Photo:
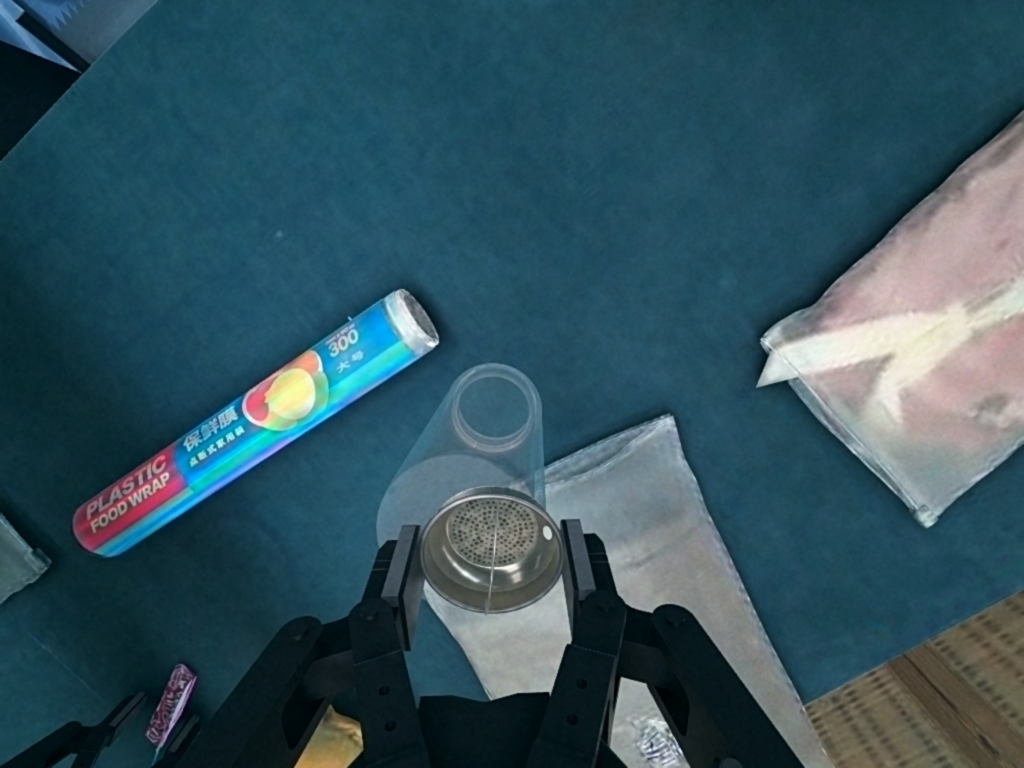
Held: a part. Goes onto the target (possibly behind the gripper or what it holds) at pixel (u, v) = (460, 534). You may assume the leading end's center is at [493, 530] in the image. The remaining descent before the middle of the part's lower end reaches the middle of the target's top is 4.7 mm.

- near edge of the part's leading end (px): [503, 486]
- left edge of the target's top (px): [376, 517]
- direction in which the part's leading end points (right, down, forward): [0.00, -0.37, 0.93]
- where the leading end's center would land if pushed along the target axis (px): [493, 523]
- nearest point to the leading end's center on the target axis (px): [458, 540]

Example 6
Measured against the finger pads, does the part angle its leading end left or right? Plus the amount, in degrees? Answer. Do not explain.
1 degree right

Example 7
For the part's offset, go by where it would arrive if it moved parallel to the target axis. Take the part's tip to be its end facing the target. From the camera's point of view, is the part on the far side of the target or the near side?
The near side

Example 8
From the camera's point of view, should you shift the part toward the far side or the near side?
The far side

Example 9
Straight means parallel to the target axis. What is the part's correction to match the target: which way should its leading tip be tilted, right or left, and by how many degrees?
Right, 4 degrees

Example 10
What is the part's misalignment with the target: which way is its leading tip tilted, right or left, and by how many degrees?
Left, 4 degrees

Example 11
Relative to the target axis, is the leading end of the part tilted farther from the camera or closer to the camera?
closer
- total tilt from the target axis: 9 degrees
